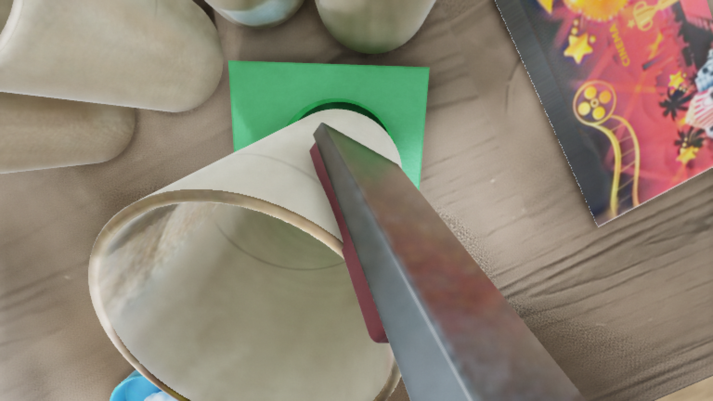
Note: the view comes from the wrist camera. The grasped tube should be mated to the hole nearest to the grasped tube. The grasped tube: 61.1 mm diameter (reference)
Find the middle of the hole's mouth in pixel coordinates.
[337, 161]
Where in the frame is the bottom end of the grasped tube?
[339, 173]
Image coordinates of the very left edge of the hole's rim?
[277, 161]
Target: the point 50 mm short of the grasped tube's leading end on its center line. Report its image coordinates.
[310, 223]
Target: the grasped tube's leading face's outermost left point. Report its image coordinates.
[279, 171]
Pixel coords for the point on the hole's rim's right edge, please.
[397, 161]
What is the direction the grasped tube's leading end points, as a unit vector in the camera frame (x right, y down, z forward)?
[0.14, -0.41, 0.90]
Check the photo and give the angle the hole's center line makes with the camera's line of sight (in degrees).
6.8 degrees
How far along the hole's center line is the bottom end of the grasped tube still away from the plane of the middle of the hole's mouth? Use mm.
Can't tell exactly from nearly end-on: roughly 5 to 21 mm. A side view would help.
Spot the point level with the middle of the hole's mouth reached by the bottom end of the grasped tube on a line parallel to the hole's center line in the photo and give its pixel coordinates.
[340, 171]
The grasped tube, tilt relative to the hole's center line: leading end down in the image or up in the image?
Up
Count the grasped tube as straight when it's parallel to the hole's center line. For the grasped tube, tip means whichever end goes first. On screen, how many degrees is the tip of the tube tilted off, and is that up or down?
11.4°, up
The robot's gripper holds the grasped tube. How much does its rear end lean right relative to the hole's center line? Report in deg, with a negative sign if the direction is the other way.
-7.5
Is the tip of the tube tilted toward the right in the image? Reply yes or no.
yes
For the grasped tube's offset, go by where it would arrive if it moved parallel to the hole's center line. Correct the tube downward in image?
No
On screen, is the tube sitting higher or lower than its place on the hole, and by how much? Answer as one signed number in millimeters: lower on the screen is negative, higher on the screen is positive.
-5.3 mm
